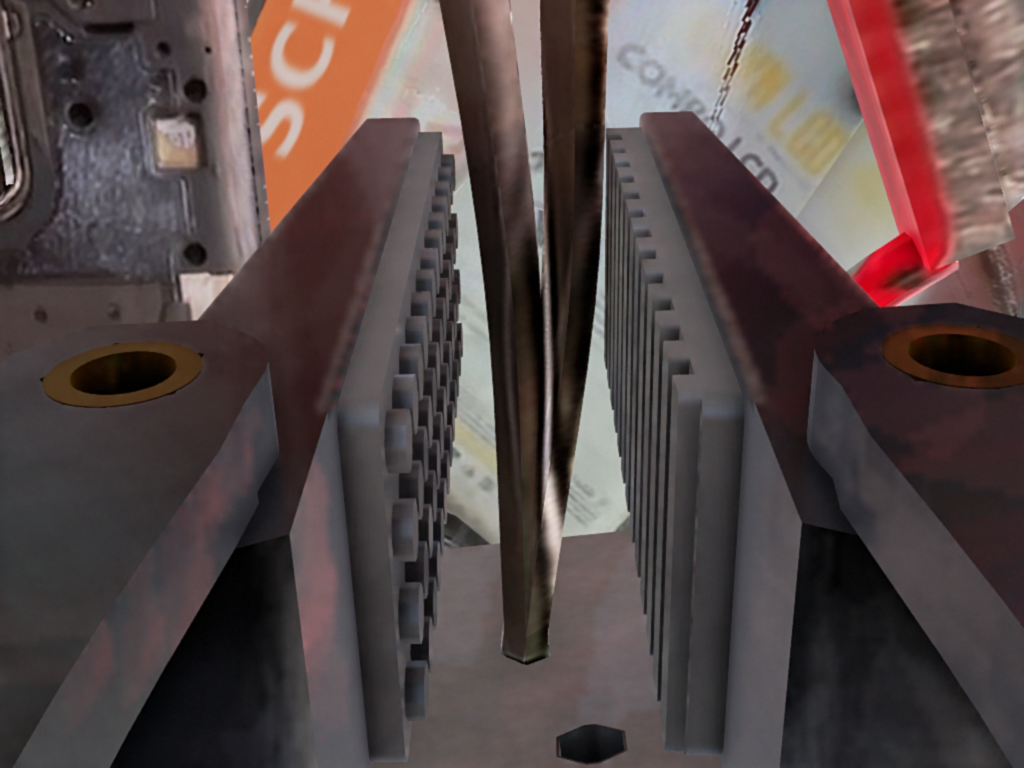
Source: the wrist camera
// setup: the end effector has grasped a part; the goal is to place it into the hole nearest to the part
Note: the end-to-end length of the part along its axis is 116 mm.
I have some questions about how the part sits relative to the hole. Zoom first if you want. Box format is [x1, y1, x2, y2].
[280, 268, 780, 768]
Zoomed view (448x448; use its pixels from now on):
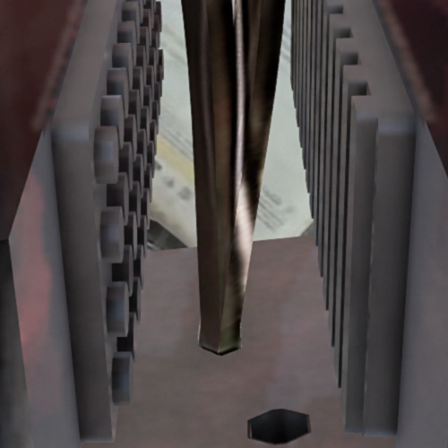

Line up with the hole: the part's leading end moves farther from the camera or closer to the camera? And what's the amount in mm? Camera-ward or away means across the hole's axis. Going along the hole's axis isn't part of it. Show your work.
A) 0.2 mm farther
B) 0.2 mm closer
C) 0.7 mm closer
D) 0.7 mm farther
Leading end at [219, 342], hole at [278, 426]
Gap along the axis ≈ 11.8 mm
Pushed straight in, it lands at [230, 428]
Its miss has a component of 3.4 px farther from the camera
Scale that way ≈ 4.9 px/mm
Offset = 3.4 / 4.9 = 0.7 mm
=> C

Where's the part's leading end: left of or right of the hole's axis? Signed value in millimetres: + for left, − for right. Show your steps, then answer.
Leading end at [219, 342], hole at [278, 426]
Gap along the axis ≈ 11.8 mm
Pushed straight in, it lands at [230, 428]
Its miss has a component of 47.8 px left
Scale that way ≈ 8.36 px/mm
Offset = 47.8 / 8.36 = 5.7 mm
=> +5.7

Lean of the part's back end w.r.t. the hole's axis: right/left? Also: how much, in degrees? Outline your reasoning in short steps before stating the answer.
Leading end at [219, 342]
30 mm back along its center line: [224, 113]
If it were straight, that would be at [188, 98]
The difference has a component of 33.9 px right
At about 9.4 px/mm, that's 33.9 / 9.4 = 3.6 mm
Its back end leans asin(3.6 / 30) = 7° that way, so its leading end points left
=> 7 degrees right

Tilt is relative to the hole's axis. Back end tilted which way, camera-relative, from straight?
Toward the camera.

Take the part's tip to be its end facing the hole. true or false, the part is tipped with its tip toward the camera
false

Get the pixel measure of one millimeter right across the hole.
8.4
